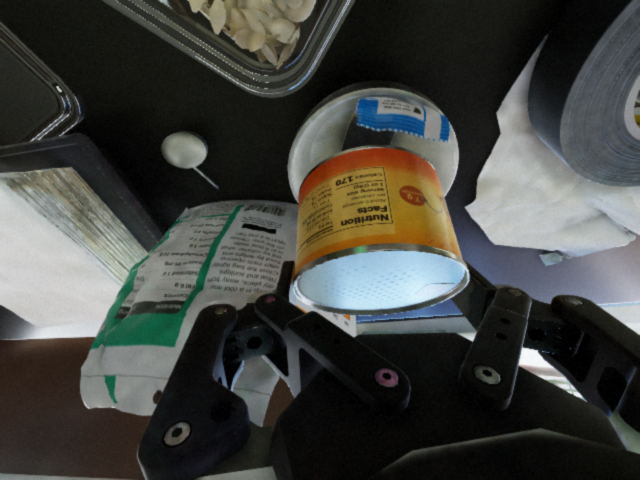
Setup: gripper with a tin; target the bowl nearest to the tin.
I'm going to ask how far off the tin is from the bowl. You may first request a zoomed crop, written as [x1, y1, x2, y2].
[190, 30, 510, 350]
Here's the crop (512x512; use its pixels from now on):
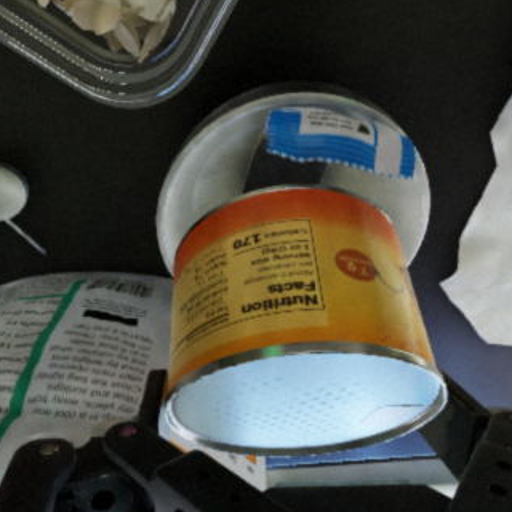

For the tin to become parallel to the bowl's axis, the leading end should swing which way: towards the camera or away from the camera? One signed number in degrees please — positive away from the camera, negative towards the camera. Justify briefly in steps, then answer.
Leading end at (283, 270)
50 mm back along its center line: (296, 390)
If it were straight, that would be at (292, 370)
The difference has a component of 23.8 px away from the camera
At about 1.99 px/mm, that's 23.8 / 1.99 = 12.0 mm
Its rear end leans asin(12.0 / 50) = 14° that way, so its leading end points towards the camera
Answer: 14

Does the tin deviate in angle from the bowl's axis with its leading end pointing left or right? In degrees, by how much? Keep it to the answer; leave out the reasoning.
0°

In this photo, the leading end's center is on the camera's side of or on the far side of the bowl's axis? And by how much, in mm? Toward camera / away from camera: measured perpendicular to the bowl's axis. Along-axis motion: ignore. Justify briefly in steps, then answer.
Leading end at (283, 270), bowl at (288, 237)
Gap along the axis ≈ 30.7 mm
Pushed straight in, it lands at (278, 227)
Its miss has a component of 11.0 px towards the camera
Scale that way ≈ 1.97 px/mm
Offset = 11.0 / 1.97 = 5.6 mm
Answer: camera's side, 5.6 mm

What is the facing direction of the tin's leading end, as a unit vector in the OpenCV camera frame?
[0.00, -0.86, 0.52]

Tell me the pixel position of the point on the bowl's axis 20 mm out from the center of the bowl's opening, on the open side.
(291, 264)
